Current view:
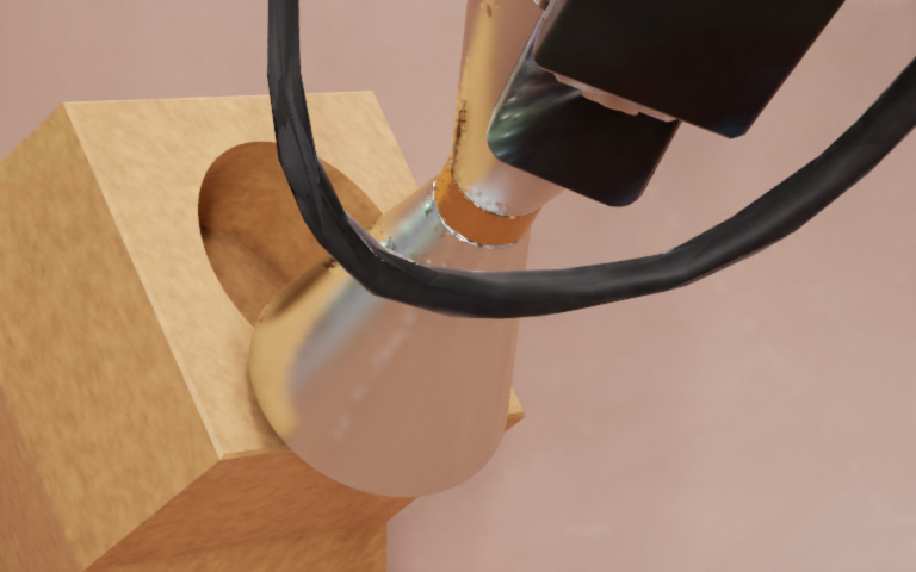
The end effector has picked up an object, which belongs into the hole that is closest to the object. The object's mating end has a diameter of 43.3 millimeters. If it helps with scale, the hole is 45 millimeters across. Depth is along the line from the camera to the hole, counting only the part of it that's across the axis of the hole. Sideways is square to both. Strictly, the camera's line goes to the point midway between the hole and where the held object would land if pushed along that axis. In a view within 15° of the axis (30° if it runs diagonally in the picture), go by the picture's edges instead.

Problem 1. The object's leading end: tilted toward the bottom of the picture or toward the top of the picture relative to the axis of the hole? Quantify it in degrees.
13 degrees down
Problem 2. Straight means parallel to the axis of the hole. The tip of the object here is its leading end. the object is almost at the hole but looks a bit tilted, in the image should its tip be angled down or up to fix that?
its tip should be angled up.
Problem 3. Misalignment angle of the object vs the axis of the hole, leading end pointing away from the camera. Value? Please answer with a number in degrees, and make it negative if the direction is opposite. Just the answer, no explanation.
14
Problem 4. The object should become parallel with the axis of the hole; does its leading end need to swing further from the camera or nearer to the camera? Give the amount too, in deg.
14 degrees nearer
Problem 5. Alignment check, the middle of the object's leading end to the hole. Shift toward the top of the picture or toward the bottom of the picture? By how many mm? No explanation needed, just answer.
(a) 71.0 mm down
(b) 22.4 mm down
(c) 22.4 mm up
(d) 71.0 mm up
c
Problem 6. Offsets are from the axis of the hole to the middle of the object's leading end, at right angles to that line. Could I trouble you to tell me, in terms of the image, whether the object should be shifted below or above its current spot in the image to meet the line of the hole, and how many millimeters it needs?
Above, 22.4 mm
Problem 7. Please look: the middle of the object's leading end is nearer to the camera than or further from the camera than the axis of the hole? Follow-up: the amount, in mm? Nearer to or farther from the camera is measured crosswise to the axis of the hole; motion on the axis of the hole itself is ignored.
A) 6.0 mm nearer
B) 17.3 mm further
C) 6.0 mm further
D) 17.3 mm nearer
D
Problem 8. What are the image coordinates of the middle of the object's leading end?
[379, 380]
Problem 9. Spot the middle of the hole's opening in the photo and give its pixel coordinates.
[310, 257]
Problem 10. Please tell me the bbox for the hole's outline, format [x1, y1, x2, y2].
[197, 141, 418, 376]
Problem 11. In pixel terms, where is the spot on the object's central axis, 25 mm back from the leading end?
[429, 294]
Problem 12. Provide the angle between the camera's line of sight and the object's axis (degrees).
38
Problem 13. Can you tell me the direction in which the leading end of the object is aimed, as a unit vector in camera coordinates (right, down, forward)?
[-0.33, 0.55, 0.77]
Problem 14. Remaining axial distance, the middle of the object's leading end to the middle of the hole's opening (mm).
8.9 mm
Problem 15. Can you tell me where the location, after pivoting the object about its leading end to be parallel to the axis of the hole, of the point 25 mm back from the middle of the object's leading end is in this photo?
[476, 303]
